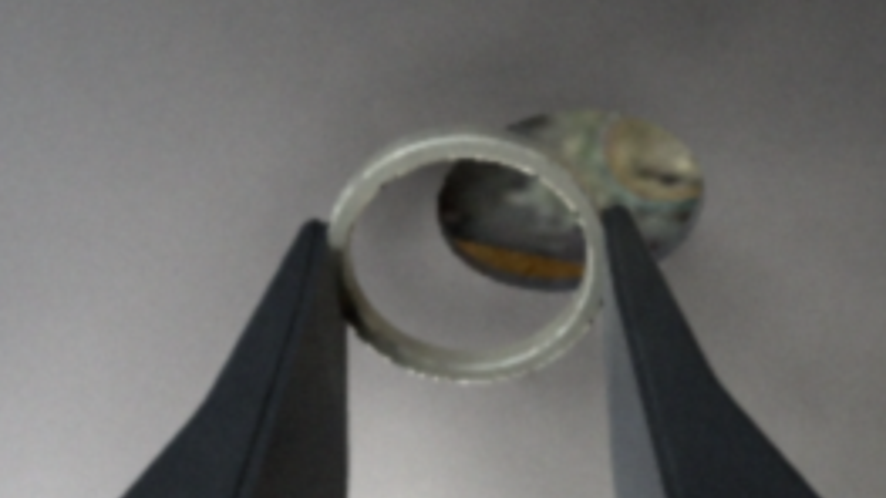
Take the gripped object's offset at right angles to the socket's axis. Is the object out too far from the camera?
No
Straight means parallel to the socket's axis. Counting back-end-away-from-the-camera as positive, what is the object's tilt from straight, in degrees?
-20 degrees
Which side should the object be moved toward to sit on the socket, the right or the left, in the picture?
right
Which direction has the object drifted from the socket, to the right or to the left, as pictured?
It has drifted to the left.
